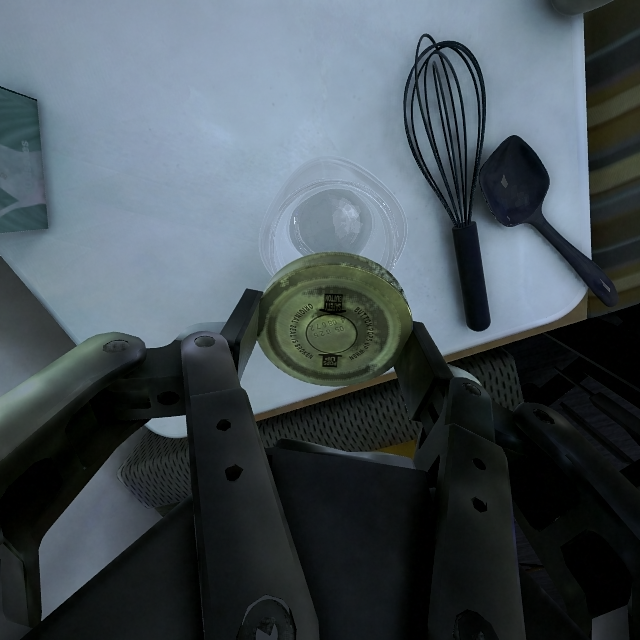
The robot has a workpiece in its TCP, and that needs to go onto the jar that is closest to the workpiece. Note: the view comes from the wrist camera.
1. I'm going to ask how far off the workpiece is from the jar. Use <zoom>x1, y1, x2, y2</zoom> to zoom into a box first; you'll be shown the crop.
<zoom>160, 80, 520, 440</zoom>
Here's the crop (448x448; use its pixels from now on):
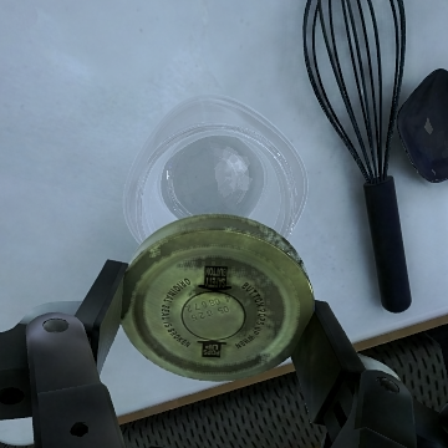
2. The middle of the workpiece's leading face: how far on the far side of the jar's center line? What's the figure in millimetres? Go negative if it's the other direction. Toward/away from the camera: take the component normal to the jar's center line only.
28
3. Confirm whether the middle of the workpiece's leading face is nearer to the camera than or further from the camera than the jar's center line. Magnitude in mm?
further, 28 mm
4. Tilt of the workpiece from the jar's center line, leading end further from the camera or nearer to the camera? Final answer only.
nearer
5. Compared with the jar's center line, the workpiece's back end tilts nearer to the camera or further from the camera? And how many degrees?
further, 14°
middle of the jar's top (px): (215, 214)
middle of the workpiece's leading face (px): (214, 299)
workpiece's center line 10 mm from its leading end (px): (214, 317)
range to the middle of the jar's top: 12.8 cm
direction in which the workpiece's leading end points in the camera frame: [0.06, -0.60, 0.80]
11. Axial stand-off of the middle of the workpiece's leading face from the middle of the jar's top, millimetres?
Can't tell exactly when looking along the axis: about 3 to 16 mm. A side view would settle it.
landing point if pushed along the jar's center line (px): (214, 285)
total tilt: 14°
